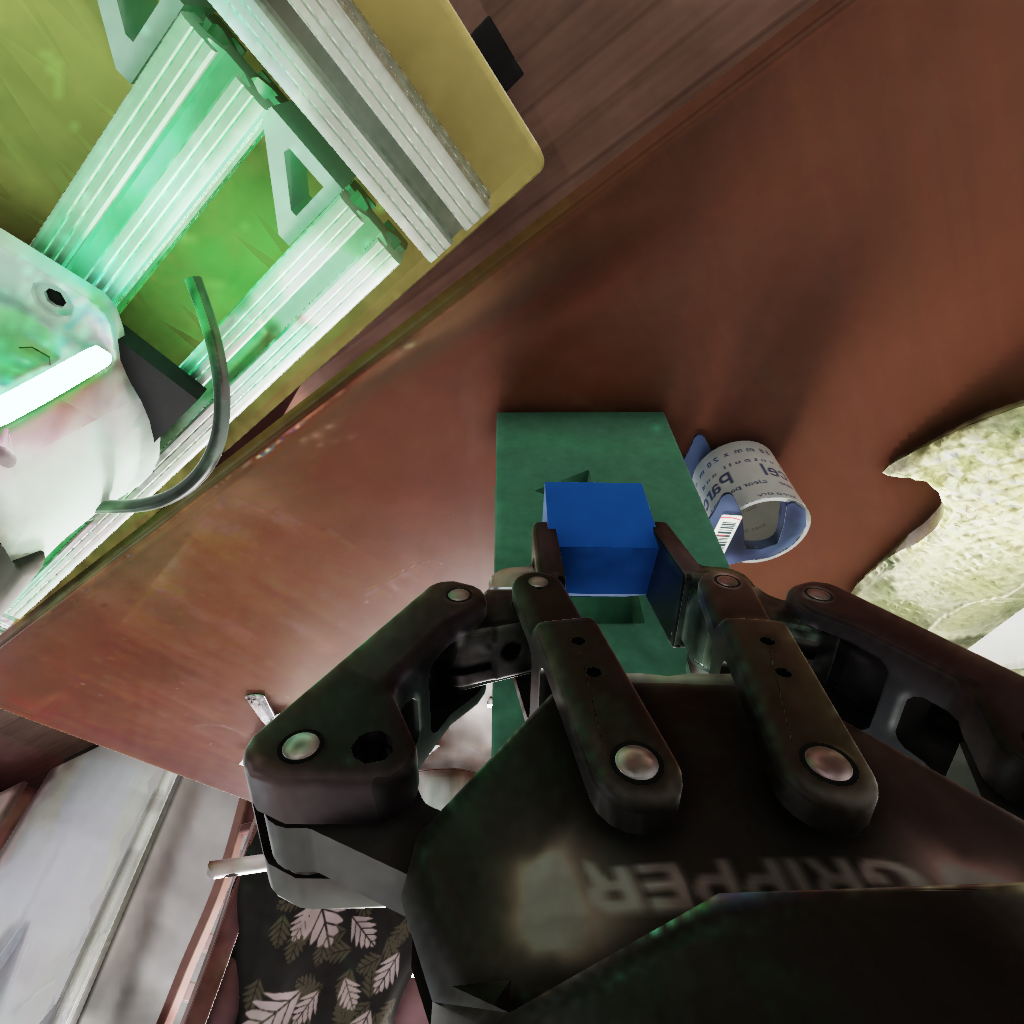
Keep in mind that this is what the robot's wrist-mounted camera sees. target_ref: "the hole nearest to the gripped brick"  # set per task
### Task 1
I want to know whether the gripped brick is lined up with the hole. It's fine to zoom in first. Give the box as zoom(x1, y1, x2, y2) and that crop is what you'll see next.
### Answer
zoom(370, 390, 720, 740)
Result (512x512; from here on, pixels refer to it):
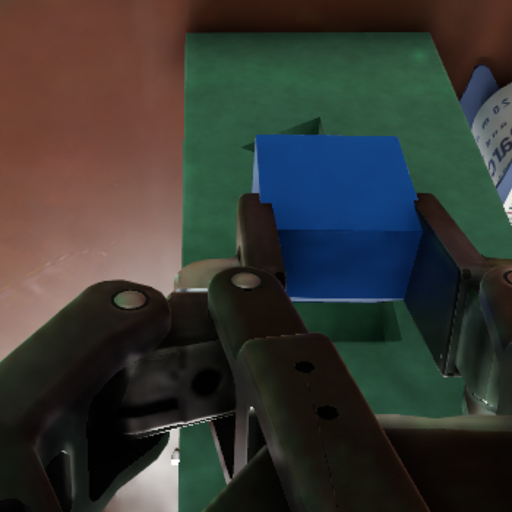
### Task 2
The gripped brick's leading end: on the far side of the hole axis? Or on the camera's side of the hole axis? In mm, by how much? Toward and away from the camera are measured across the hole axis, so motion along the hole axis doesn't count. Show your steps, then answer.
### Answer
Leading end at [323, 260], hole at [319, 285]
Gap along the axis ≈ 26.3 mm
Pushed straight in, it lands at [312, 332]
Its miss has a component of 47.2 px towards the camera
Scale that way ≈ 3.02 px/mm
Offset = 47.2 / 3.02 = 15.6 mm
Answer: 15.6 mm to the camera's side
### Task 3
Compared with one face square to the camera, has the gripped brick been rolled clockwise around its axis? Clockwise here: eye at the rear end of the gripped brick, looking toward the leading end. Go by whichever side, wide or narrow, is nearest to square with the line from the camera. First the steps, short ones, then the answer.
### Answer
Across its leading end, its midline runs from [262, 259] to [383, 261]
Square to the camera, that would run from [263, 251] to [384, 270]
So it's rolled about 12° counterclockwise
Answer: No
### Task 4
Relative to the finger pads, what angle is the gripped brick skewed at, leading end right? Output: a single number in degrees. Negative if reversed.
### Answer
+1
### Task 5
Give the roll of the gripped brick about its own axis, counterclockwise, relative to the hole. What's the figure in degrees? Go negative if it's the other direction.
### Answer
-1
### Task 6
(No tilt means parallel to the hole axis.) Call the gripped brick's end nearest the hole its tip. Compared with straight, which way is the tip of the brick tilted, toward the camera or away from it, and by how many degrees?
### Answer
Toward the camera, 3°
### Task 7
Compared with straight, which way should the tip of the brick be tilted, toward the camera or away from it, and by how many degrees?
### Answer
Away from the camera, 3°
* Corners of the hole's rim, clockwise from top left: [246, 235], [376, 234], [402, 341], [253, 342]
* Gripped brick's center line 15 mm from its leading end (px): [330, 210]
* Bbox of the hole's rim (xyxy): [246, 234, 402, 342]
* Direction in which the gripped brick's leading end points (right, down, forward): [-0.01, 0.78, 0.62]
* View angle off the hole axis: 41 degrees
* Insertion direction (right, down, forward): [0.00, 0.75, 0.66]
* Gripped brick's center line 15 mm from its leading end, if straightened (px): [330, 213]
